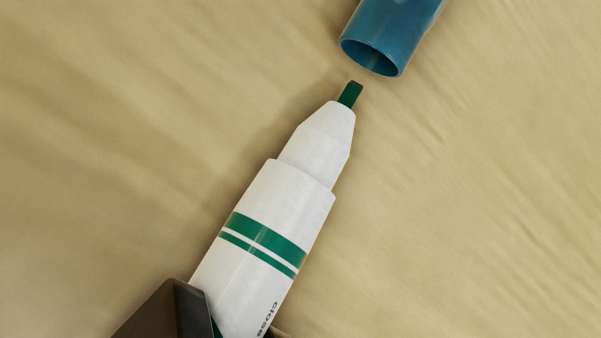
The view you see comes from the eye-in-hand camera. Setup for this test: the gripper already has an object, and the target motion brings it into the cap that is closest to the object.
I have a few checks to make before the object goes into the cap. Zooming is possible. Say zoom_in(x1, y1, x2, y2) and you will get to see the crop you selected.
zoom_in(250, 0, 450, 200)
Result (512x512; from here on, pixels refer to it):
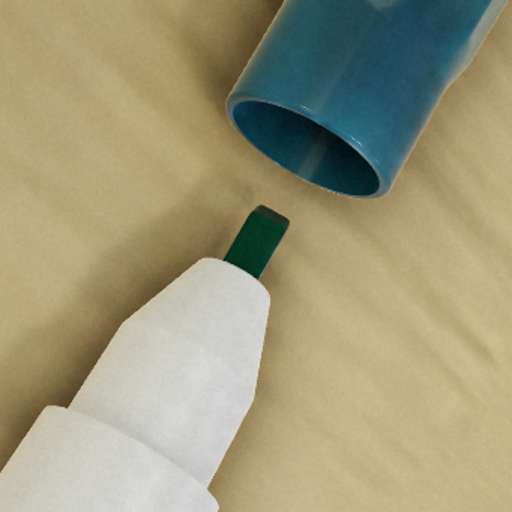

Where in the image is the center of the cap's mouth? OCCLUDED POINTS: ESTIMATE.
[305, 149]

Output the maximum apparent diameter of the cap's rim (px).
165

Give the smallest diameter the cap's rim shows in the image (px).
55

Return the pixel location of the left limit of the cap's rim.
[233, 108]

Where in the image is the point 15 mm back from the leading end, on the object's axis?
[188, 360]

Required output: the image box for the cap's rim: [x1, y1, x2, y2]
[233, 101, 379, 195]

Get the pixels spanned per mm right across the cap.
12.8

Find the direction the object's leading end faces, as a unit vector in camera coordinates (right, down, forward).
[0.49, -0.85, 0.20]

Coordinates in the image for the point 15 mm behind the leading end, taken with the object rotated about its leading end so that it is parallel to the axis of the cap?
[188, 363]

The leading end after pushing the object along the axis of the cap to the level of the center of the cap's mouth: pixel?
[298, 171]

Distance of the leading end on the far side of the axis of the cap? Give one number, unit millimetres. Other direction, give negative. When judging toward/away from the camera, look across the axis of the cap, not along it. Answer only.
5.6

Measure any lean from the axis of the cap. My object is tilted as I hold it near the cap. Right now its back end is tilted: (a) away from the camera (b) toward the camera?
b

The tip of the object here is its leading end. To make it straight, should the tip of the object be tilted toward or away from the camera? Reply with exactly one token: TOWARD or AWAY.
TOWARD
